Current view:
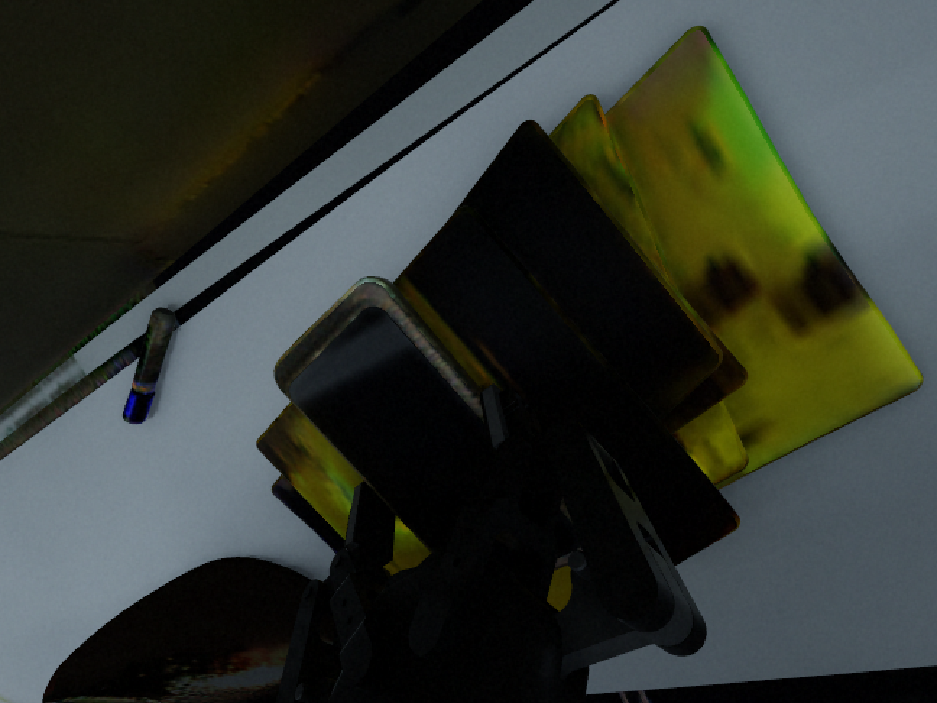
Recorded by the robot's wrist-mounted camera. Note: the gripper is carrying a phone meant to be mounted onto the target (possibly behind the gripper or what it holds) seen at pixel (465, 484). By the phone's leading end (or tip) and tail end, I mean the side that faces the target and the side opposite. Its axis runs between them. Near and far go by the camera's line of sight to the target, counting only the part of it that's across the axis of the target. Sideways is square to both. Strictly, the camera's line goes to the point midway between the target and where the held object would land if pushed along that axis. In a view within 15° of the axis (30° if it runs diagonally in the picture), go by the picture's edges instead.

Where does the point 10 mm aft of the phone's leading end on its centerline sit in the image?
(431, 459)
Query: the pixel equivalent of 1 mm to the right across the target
2.0
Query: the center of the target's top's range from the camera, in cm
20.5 cm
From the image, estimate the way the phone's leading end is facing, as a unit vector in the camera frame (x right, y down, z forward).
[0.23, -0.36, 0.90]
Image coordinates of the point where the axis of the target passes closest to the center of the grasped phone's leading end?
(462, 490)
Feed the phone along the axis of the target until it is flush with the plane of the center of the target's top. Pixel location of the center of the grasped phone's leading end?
(439, 444)
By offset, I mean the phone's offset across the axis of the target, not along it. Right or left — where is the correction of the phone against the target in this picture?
Right
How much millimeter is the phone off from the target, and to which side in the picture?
21 mm to the left
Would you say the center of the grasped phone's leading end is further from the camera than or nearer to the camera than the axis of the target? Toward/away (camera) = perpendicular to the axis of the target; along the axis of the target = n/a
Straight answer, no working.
Nearer
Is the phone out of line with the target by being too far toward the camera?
Yes
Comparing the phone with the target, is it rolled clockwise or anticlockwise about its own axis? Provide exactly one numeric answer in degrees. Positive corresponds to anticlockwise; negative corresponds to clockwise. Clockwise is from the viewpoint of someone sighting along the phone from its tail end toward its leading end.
-3
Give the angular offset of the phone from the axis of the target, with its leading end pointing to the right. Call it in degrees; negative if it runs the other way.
-3
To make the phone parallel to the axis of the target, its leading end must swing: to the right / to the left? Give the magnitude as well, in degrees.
Right, 3°
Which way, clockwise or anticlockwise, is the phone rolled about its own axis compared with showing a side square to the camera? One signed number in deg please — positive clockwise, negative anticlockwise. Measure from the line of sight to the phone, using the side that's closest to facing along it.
+24
